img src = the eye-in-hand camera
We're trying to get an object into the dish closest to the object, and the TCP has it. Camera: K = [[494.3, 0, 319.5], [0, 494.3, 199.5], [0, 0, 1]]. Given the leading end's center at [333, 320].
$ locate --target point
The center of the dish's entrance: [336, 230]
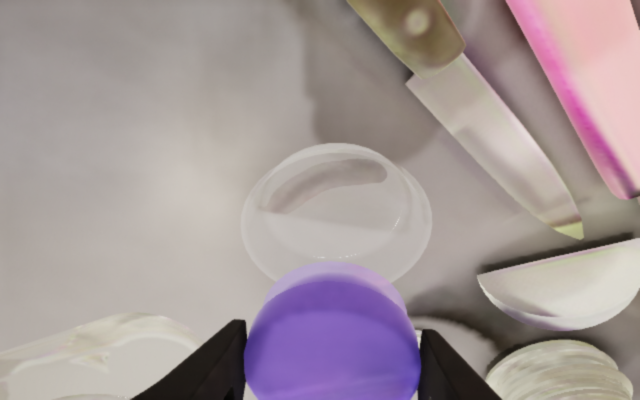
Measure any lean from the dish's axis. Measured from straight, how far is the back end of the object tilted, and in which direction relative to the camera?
8.1°, toward the camera

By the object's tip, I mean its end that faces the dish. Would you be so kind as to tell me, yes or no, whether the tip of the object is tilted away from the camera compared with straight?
Yes

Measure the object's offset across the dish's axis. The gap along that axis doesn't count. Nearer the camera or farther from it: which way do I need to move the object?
Nearer the camera.

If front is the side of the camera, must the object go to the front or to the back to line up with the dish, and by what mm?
To the front, 1 mm.

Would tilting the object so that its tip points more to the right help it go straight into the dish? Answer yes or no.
no

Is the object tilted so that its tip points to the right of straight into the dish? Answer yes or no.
yes

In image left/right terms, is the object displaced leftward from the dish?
Yes

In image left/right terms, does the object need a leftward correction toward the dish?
No

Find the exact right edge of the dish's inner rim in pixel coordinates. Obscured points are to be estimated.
[426, 226]

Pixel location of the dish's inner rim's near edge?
[333, 152]

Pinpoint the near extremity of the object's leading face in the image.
[331, 260]

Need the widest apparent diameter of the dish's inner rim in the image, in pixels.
180

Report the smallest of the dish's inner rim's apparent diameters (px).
139

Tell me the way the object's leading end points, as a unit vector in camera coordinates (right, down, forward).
[0.06, -0.47, 0.88]

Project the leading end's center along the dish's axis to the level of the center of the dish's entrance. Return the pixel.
[330, 232]

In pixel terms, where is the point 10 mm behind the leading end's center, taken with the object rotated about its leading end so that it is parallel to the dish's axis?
[335, 352]

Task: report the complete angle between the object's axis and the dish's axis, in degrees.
8.9
